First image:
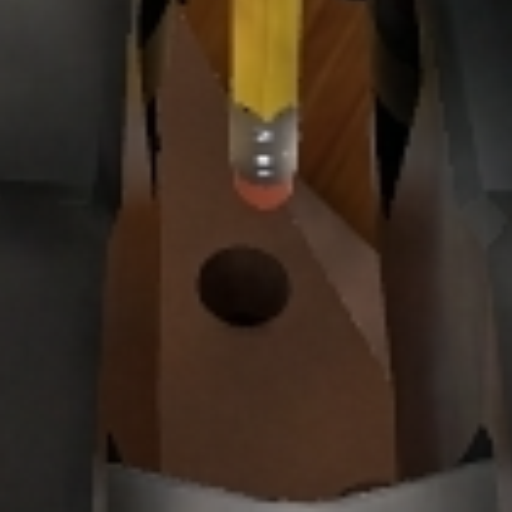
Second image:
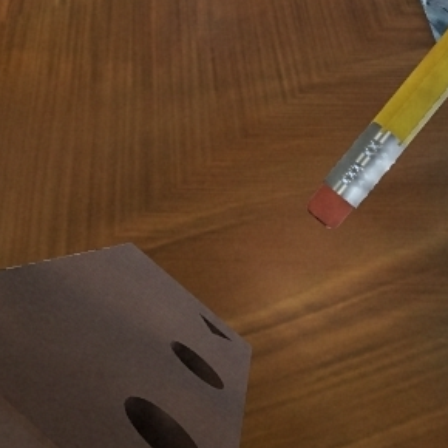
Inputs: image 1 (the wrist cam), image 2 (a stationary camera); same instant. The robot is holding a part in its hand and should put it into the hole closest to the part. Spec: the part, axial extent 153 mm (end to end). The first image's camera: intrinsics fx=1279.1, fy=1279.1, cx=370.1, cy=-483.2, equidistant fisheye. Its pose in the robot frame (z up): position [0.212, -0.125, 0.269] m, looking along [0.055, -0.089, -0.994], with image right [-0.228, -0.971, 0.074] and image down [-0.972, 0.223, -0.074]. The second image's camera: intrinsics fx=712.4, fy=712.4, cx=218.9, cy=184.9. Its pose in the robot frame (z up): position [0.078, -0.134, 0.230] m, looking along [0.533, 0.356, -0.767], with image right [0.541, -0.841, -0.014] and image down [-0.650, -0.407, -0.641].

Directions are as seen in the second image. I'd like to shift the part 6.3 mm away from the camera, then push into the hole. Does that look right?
Yes. It's already straight, so go ahead.
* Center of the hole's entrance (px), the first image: [243, 285]
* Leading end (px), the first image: [263, 186]
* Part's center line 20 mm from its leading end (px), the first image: [265, 81]
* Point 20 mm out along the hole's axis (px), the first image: [244, 208]
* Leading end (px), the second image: [317, 220]
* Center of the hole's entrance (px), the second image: [197, 364]
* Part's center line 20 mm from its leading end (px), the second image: [392, 130]
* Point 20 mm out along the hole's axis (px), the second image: [268, 279]
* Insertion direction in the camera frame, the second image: [-0.64, 0.77, 0.01]
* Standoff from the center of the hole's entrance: 33.6 mm
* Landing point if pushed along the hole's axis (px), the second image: [191, 370]
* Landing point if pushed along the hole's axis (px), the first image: [259, 322]
